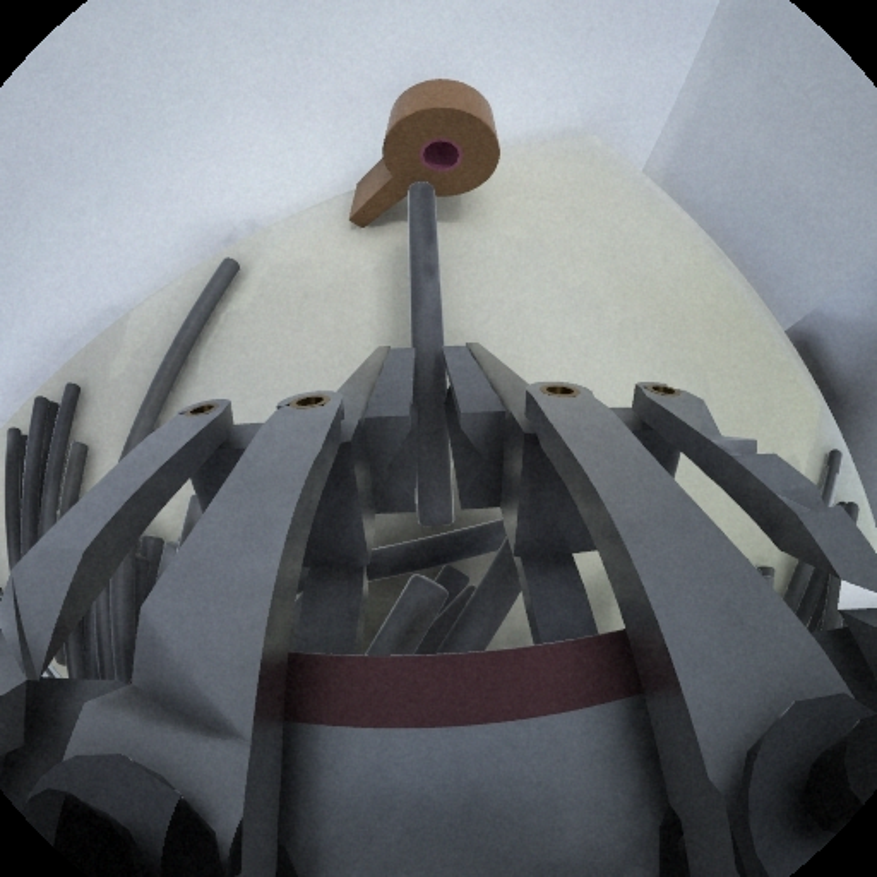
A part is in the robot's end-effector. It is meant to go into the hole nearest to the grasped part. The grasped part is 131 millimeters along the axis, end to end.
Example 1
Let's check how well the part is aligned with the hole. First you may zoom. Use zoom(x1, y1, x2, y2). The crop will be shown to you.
zoom(310, 90, 490, 270)
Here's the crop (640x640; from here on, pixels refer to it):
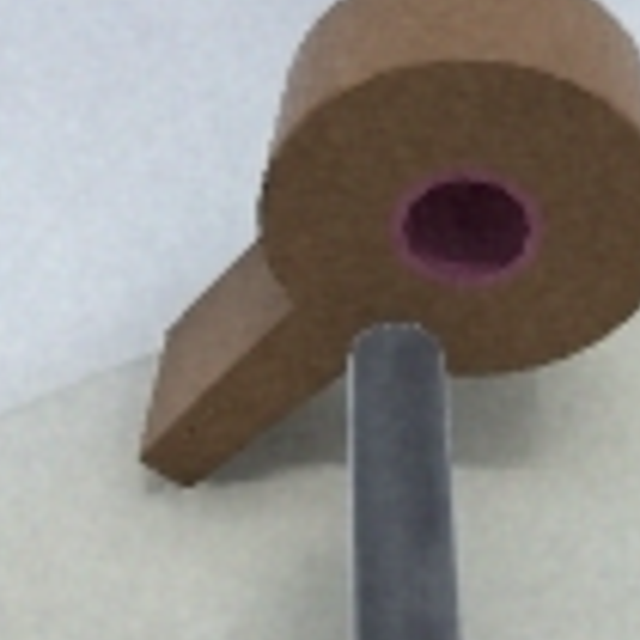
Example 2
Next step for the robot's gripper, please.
Swing the part's rear end 4° to the left and 7° nearer to the camera, pivoting on its leading end. Shift the part 7.8 mm to the right and 5.2 mm nearer to the camera. Then push it straight in.
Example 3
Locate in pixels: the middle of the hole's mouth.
(466, 229)
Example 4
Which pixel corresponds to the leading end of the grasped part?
(395, 348)
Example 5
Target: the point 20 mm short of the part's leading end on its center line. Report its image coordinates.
(400, 470)
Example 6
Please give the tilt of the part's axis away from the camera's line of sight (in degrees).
44
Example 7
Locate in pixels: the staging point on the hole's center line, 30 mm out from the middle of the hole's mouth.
(464, 368)
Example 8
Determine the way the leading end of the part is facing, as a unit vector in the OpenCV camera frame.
[-0.05, -0.99, 0.15]
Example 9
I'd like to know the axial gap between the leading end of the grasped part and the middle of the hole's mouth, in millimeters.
19.8
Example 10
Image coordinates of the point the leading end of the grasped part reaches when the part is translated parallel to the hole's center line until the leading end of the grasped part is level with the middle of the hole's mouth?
(401, 259)
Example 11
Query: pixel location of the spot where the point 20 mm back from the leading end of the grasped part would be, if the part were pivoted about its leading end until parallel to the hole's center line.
(388, 456)
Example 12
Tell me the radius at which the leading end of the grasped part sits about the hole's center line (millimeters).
9.4
